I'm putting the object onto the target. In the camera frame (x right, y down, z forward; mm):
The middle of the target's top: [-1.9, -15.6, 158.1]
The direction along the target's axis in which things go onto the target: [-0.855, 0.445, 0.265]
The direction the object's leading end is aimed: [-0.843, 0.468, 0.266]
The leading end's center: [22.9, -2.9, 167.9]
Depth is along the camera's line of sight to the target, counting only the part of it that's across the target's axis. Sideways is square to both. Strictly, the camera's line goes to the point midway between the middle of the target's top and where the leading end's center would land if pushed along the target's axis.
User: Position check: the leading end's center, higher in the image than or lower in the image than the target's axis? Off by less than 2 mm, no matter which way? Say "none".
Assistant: lower
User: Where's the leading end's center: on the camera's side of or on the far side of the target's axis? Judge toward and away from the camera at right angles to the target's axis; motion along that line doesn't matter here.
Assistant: far side
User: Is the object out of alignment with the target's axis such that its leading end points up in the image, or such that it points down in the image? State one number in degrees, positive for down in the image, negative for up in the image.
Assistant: 1
